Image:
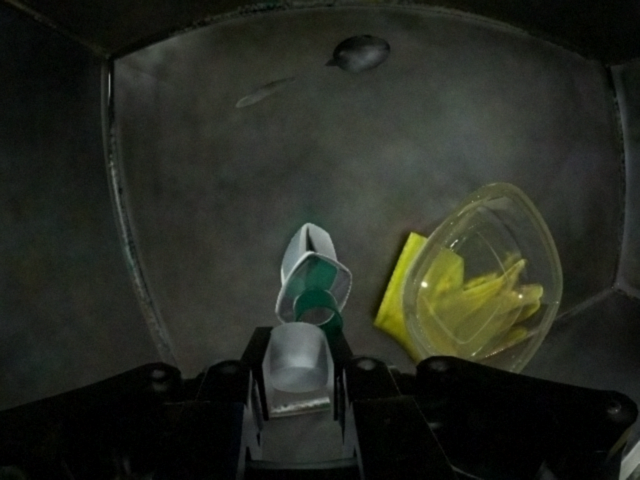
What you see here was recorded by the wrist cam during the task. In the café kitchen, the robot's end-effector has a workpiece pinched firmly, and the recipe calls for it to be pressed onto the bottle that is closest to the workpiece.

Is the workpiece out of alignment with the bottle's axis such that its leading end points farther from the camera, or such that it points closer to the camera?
Closer
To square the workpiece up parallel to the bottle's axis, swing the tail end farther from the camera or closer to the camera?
Closer
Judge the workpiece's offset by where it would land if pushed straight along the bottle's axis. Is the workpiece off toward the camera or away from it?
away
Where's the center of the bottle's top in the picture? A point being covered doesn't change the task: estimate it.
[318, 326]
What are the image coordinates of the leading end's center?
[296, 339]
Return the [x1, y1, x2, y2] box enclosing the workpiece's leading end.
[267, 321, 325, 353]
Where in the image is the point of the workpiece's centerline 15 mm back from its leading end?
[298, 372]
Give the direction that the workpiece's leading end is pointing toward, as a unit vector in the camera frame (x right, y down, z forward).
[-0.09, -0.58, 0.81]
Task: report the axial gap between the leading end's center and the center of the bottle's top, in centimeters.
0.65 cm
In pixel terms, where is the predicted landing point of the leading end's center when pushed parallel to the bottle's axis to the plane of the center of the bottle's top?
[296, 330]
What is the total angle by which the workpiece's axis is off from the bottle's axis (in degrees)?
22.9°
